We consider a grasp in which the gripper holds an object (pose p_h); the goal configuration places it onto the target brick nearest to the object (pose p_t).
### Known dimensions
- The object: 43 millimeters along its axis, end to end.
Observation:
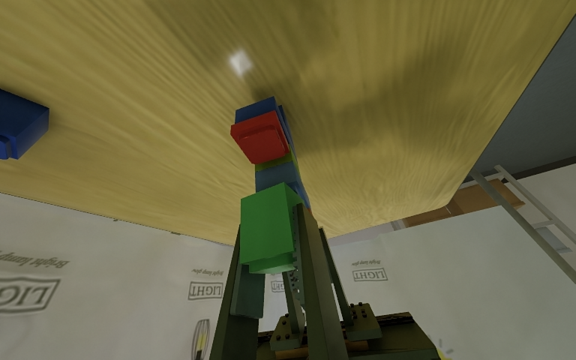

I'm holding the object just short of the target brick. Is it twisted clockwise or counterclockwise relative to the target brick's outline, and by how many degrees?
Counterclockwise, 10.9 degrees.
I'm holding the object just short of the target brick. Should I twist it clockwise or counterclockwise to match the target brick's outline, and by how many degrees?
Clockwise, 10.9 degrees.
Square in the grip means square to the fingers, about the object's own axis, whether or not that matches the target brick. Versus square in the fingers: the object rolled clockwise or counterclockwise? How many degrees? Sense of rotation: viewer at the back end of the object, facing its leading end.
Clockwise, 0.5 degrees
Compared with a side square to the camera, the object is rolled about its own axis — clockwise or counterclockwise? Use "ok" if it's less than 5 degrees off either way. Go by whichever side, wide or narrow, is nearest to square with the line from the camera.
Counterclockwise
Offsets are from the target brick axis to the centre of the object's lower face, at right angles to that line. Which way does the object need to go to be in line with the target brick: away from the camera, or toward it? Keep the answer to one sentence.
It needs to go toward the camera.
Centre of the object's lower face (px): (274, 199)
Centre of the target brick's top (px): (262, 149)
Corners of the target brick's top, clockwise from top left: (235, 140), (274, 127), (286, 155), (253, 165)
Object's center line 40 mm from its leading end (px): (280, 262)
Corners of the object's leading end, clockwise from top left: (240, 198), (284, 181), (304, 200), (267, 213)
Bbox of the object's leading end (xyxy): [240, 181, 304, 213]
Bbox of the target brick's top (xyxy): [235, 127, 286, 165]
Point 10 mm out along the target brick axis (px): (263, 159)
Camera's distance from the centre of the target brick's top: 12.2 cm
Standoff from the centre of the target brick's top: 29.9 mm
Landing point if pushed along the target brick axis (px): (271, 166)
